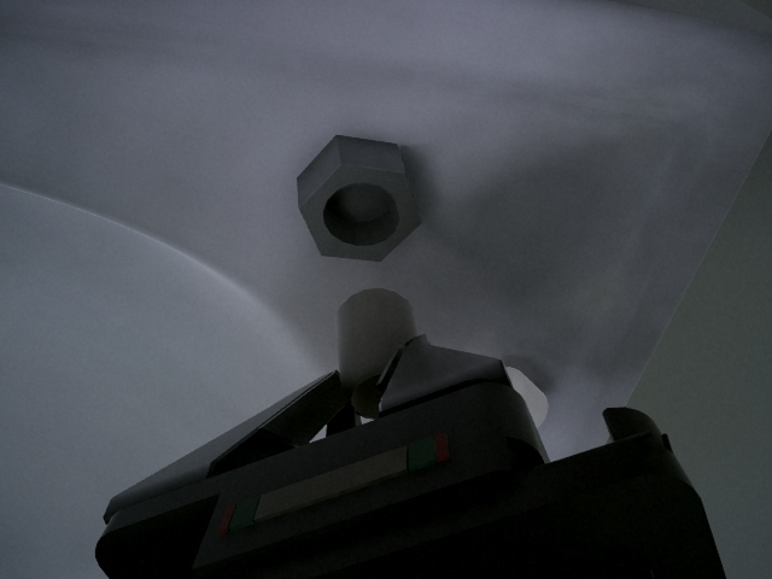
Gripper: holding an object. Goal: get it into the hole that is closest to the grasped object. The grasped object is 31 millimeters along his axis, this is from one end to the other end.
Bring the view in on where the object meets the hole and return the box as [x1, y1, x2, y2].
[180, 140, 490, 450]
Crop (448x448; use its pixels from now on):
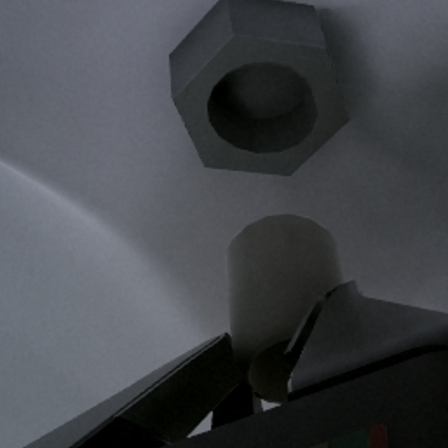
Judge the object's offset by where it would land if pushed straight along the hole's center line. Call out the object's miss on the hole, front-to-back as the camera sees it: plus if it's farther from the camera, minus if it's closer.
+12.2 mm
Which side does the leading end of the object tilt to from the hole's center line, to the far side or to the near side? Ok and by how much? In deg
Near side, 1 degree
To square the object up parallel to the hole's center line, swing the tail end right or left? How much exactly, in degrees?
0 degrees
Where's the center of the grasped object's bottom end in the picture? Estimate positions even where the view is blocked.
x=282, y=253
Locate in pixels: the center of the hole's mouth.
x=263, y=110
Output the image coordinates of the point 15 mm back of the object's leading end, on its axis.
x=292, y=305
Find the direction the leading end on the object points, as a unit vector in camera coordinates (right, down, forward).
[-0.13, -0.65, 0.74]
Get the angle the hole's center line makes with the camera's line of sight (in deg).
34 degrees
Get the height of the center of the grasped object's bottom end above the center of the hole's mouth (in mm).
34.6 mm
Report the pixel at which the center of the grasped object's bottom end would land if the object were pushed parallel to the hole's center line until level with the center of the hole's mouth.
x=265, y=153
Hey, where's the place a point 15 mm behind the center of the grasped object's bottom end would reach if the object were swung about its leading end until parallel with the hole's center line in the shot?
x=292, y=304
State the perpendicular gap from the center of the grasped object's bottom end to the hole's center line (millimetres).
12.3 mm
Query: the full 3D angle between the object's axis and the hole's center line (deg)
1 degree
